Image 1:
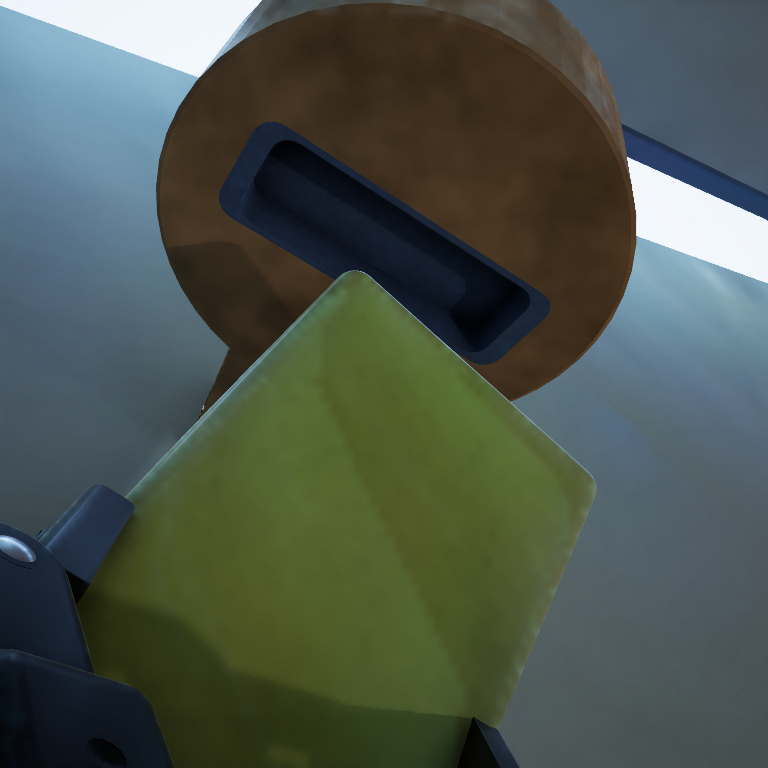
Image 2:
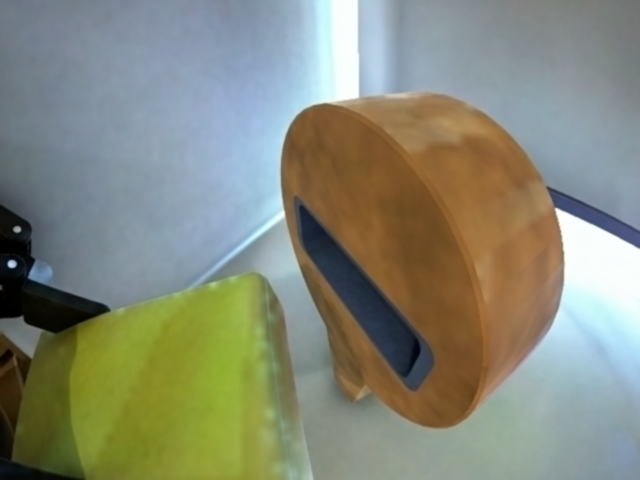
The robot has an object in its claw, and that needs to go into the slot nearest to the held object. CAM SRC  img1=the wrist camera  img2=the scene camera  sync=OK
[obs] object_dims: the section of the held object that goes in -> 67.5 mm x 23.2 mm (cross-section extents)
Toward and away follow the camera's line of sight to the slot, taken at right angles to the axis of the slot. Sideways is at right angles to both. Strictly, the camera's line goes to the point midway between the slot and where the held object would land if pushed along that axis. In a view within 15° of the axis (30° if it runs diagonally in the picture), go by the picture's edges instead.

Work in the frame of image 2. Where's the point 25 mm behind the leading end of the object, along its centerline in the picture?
[203, 399]
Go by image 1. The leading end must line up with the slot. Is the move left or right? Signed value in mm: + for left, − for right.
20
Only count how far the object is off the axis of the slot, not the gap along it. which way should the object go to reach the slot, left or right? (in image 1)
left
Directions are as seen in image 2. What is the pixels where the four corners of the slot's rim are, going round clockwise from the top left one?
[298, 200], [424, 345], [404, 382], [303, 247]
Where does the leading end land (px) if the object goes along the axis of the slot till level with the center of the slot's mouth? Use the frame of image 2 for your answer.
[387, 333]
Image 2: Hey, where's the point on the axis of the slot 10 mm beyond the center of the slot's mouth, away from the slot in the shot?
[318, 295]
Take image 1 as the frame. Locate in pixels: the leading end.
[455, 393]
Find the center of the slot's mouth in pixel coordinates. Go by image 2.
[346, 282]
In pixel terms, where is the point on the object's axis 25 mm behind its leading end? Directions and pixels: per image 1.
[401, 475]
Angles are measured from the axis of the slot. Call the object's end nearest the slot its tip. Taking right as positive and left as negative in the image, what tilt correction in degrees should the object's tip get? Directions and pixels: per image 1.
-19.5°
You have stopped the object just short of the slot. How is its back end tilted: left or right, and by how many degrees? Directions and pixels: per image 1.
Left, 19.5°
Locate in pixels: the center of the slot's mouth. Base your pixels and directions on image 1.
[388, 256]
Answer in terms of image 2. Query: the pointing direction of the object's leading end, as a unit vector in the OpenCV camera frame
[0.96, -0.29, 0.00]
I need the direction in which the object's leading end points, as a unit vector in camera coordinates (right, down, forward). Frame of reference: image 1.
[0.47, -0.61, 0.64]
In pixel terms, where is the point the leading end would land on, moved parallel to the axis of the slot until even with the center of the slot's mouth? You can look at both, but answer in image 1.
[465, 304]
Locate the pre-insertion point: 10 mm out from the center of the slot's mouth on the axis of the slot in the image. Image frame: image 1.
[381, 282]
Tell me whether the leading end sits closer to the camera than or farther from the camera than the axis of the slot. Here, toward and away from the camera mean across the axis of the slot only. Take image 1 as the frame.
farther
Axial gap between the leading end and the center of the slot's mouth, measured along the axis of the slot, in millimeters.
30 mm
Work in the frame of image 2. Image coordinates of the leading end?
[288, 384]
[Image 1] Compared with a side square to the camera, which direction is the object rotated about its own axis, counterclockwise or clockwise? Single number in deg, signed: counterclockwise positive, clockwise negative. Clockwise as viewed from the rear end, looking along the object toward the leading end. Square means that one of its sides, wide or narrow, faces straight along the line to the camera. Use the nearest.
-12.3
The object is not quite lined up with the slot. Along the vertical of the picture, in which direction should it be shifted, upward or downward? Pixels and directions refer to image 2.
Upward
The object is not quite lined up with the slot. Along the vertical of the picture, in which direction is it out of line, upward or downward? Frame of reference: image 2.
Downward
